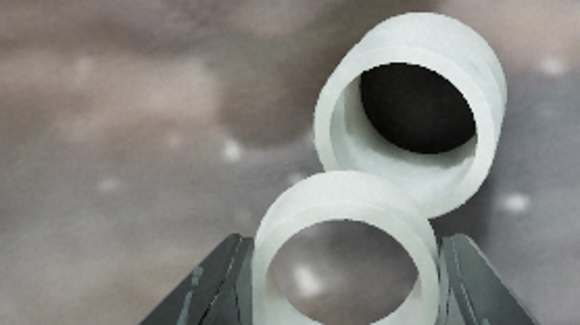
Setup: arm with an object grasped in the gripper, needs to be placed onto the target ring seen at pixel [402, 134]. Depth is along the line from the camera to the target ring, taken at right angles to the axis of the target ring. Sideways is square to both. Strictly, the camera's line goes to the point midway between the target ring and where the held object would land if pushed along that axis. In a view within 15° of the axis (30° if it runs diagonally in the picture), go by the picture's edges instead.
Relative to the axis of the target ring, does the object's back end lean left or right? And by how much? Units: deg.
7.7° right

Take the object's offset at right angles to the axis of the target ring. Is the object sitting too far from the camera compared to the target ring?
Yes

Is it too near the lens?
No

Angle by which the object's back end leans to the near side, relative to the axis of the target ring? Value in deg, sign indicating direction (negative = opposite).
6.0

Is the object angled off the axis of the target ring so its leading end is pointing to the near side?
No

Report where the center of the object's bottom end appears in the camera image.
(345, 257)

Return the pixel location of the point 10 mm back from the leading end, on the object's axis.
(342, 293)

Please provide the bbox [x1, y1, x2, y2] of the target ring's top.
[312, 44, 495, 221]

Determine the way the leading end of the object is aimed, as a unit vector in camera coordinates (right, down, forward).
[0.03, -0.16, 0.99]

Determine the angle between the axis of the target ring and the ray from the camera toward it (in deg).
21.1

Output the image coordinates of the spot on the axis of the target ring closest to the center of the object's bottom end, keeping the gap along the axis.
(398, 143)

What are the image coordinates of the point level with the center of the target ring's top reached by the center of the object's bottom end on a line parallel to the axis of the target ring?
(351, 246)
